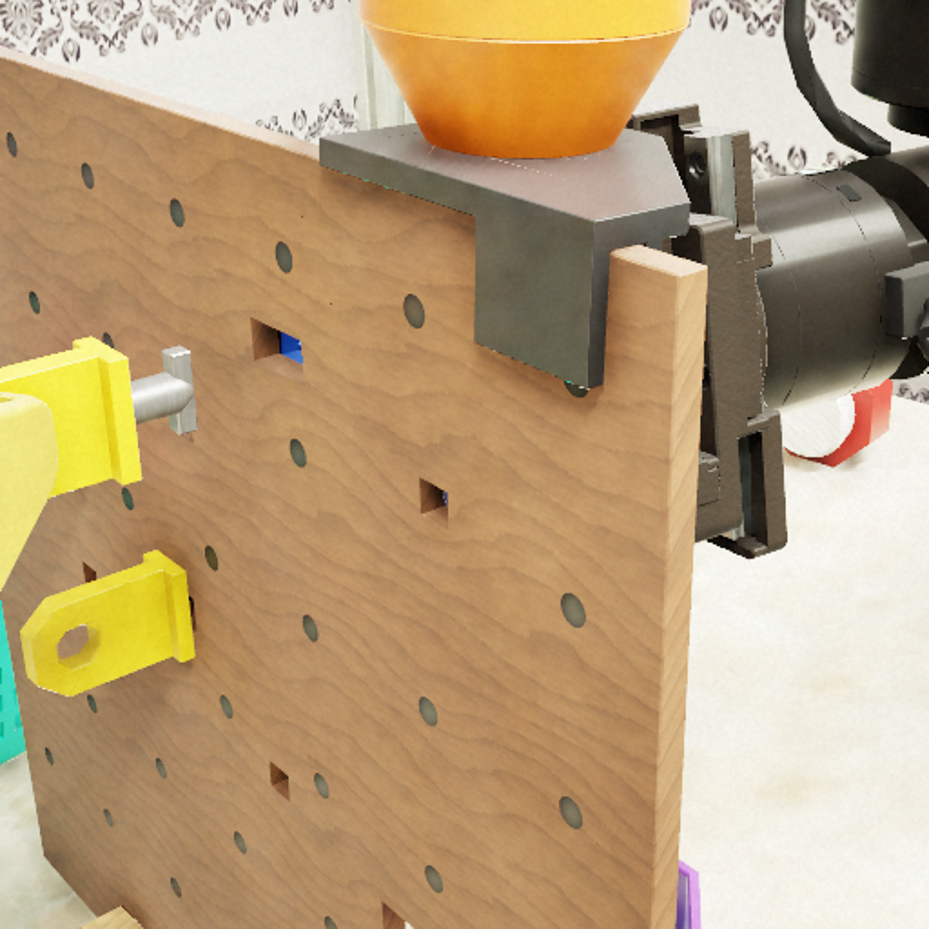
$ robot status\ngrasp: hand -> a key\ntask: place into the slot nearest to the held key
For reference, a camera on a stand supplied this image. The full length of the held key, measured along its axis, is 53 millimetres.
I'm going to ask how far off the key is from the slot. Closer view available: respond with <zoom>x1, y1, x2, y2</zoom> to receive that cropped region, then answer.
<zoom>0, 160, 410, 570</zoom>
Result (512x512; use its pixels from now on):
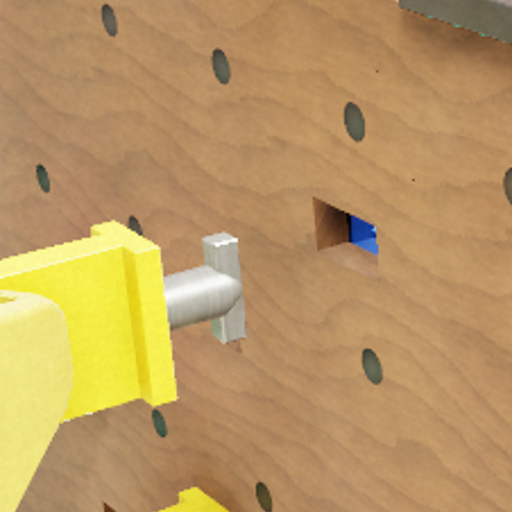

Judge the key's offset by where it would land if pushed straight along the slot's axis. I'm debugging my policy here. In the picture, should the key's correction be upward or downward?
Upward

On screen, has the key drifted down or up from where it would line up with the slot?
Down

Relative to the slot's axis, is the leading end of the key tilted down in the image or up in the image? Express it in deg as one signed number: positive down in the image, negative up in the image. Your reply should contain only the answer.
0.4

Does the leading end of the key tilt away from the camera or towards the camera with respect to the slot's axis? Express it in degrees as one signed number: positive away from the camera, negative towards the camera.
-0.5

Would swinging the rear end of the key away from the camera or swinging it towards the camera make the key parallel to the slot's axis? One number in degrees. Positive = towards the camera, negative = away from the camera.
0.5

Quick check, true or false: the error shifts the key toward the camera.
False

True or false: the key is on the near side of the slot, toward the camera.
False

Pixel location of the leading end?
(236, 284)

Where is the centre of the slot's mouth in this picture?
(346, 238)

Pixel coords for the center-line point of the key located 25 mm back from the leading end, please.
(81, 328)

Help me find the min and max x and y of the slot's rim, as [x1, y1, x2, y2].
[313, 197, 379, 281]

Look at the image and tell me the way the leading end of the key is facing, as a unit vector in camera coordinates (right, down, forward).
[0.79, -0.27, 0.55]

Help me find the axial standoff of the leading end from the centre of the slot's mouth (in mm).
20 mm

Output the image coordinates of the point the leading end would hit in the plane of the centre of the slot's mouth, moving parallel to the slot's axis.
(346, 253)

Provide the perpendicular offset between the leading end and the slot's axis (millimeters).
2 mm
